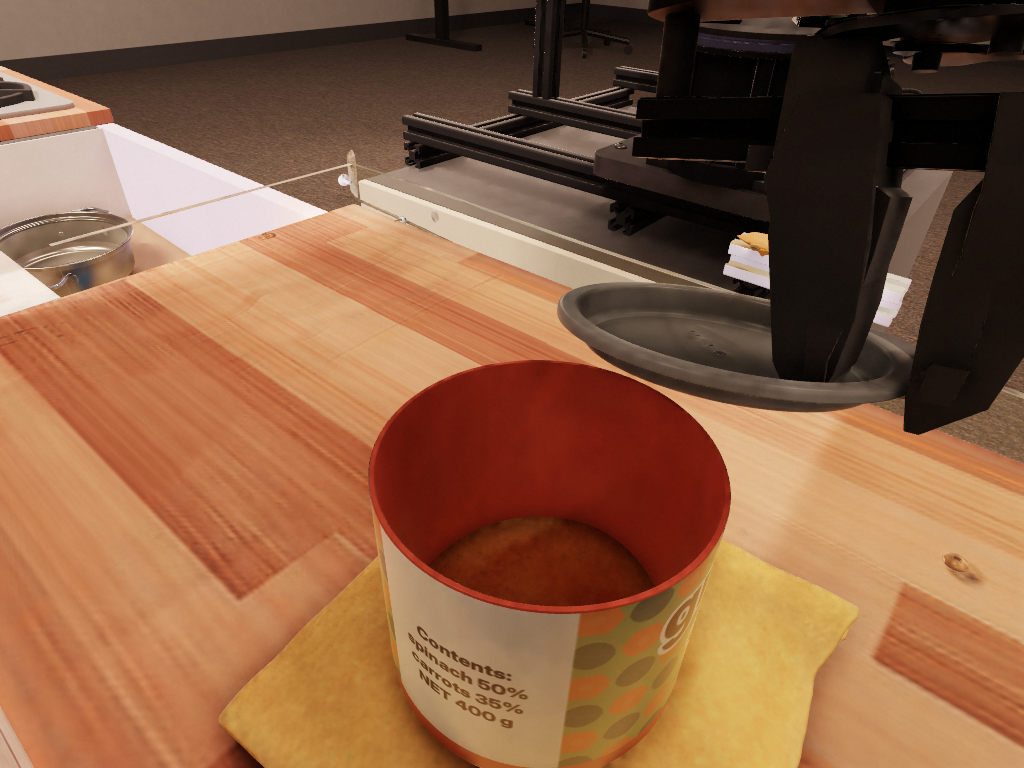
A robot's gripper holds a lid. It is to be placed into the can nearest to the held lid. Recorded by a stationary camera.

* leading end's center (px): [718, 357]
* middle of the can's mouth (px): [548, 457]
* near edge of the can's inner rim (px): [501, 599]
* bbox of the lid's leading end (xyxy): [580, 315, 874, 418]
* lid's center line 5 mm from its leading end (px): [724, 333]
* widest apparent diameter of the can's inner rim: 349 px
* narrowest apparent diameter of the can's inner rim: 241 px
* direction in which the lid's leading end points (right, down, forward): [-0.11, 0.92, 0.37]
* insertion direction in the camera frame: [-0.03, 0.81, 0.59]
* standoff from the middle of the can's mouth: 8.9 mm
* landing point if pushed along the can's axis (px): [709, 393]
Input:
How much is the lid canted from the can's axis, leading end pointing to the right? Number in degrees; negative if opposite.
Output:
-1
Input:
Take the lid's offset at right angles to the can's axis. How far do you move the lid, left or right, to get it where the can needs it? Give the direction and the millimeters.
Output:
27.7 mm left
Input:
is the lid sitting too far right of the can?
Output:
yes
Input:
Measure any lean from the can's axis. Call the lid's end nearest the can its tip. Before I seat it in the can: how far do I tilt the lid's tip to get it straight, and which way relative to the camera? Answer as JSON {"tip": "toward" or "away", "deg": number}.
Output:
{"tip": "away", "deg": 15}
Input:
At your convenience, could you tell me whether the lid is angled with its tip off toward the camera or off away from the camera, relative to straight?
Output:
Toward
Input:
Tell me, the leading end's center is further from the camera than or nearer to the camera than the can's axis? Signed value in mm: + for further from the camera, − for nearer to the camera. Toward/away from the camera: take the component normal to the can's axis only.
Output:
28.8
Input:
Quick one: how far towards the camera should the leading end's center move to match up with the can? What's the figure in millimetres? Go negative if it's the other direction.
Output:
28.8
